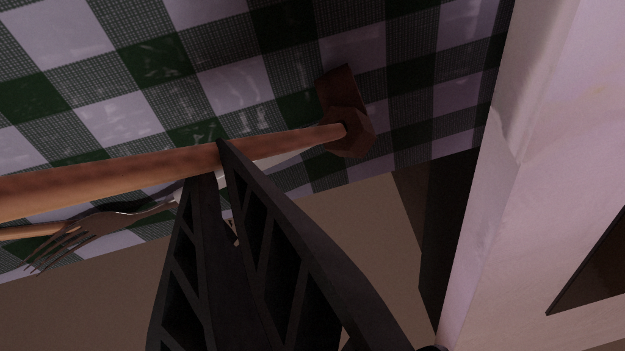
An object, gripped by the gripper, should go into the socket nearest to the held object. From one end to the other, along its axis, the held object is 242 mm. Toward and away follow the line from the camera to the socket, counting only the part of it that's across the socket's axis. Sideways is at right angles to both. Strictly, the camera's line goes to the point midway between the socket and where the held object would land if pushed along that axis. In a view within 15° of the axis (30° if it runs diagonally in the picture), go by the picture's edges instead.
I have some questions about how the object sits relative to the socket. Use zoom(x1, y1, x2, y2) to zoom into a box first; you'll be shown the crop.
zoom(300, 90, 400, 190)
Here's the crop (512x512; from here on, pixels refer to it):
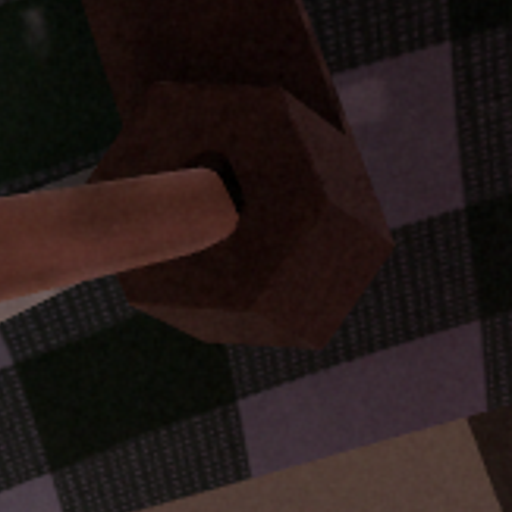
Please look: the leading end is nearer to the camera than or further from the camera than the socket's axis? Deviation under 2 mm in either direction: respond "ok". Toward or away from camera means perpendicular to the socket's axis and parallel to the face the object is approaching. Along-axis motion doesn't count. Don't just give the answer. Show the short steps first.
Leading end at [199, 210], socket at [201, 194]
Gap along the axis ≈ 11.2 mm
Pushed straight in, it lands at [243, 237]
Its miss has a component of 58.2 px nearer to the camera
Scale that way ≈ 10.99 px/mm
Offset = 58.2 / 10.99 = 5.3 mm
So: Nearer
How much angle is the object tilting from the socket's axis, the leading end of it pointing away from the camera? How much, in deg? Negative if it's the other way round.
13
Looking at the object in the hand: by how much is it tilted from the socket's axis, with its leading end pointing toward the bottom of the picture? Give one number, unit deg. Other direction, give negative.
-9
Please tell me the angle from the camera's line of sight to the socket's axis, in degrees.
23°
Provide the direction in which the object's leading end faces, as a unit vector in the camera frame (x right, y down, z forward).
[0.28, -0.12, 0.95]
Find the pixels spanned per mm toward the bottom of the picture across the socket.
11.9
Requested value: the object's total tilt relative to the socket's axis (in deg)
16°
